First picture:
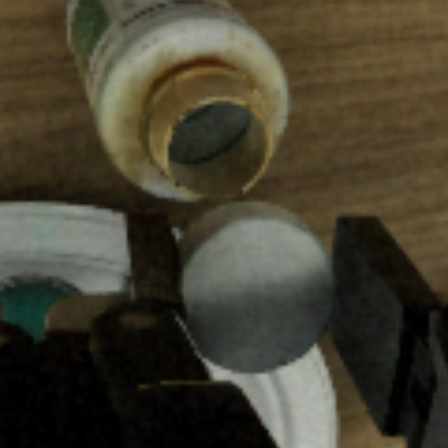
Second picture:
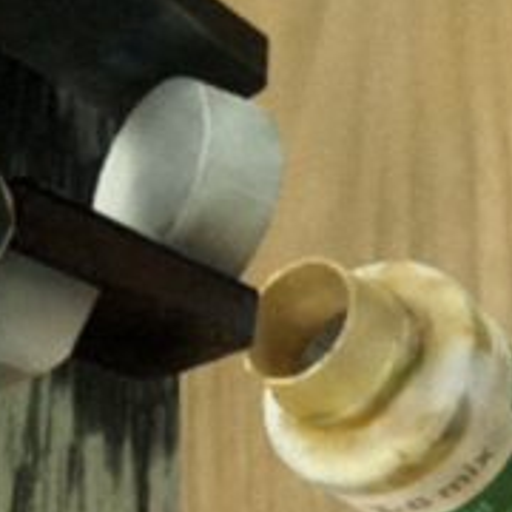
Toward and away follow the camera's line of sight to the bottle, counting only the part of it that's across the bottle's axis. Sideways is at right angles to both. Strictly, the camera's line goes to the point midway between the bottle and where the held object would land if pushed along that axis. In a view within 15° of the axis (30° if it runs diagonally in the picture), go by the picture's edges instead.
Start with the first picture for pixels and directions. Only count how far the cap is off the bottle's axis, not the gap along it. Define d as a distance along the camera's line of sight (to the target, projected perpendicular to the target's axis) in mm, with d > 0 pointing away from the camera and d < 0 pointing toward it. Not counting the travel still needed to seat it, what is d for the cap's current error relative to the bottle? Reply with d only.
8.1
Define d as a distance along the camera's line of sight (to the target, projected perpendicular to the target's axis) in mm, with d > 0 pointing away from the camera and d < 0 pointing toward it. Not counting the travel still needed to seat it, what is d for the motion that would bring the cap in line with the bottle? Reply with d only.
-8.1
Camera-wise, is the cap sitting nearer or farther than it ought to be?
farther
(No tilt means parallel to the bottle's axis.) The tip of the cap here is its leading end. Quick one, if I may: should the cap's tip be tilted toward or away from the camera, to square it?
Toward
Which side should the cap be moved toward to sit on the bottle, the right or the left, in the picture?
right
